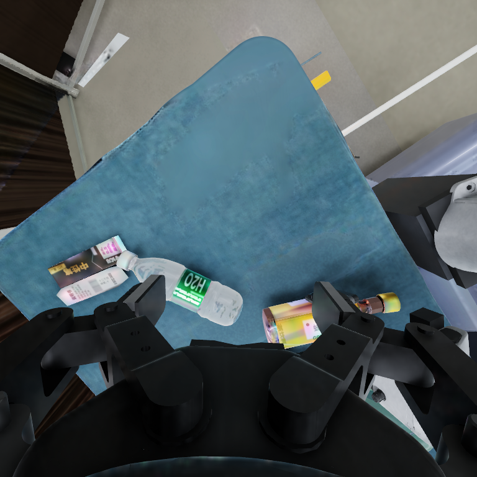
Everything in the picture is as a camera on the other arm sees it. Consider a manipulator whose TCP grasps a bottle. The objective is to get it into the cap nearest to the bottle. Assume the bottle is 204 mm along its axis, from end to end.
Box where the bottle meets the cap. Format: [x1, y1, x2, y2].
[330, 260, 430, 360]
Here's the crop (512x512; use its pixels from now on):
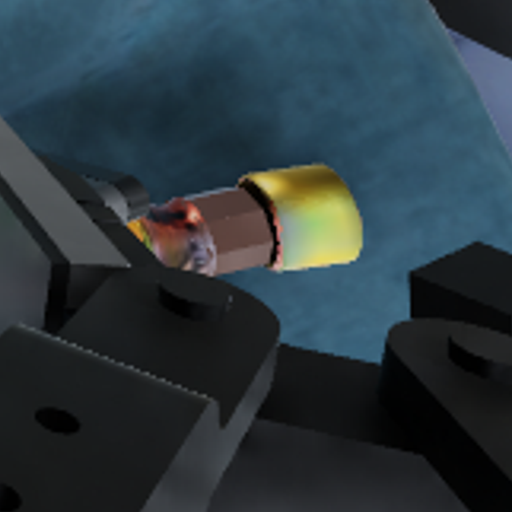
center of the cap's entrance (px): (256, 223)
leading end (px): (247, 224)
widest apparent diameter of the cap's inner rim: 89 px
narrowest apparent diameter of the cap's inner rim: 34 px
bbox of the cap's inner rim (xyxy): [235, 180, 278, 266]
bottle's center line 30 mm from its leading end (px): (164, 243)
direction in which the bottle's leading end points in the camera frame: [0.98, -0.20, 0.06]
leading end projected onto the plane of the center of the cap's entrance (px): (259, 223)
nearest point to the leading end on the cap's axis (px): (244, 224)
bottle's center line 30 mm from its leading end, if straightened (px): (158, 237)

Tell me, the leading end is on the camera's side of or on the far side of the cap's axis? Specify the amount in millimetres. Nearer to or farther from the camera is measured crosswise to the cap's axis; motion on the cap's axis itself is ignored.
Unclear from this view: probably between 12.0 mm to the camera's side and 0.0 mm. A closer look or another angle would help.

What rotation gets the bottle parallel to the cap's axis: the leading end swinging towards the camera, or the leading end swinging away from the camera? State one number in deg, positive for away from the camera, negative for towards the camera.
-7.2

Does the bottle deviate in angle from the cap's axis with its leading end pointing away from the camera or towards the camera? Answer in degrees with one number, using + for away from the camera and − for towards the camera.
+7.2

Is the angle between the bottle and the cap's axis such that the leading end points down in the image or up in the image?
up

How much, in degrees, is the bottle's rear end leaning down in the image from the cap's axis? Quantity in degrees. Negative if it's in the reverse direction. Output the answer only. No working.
+4.4
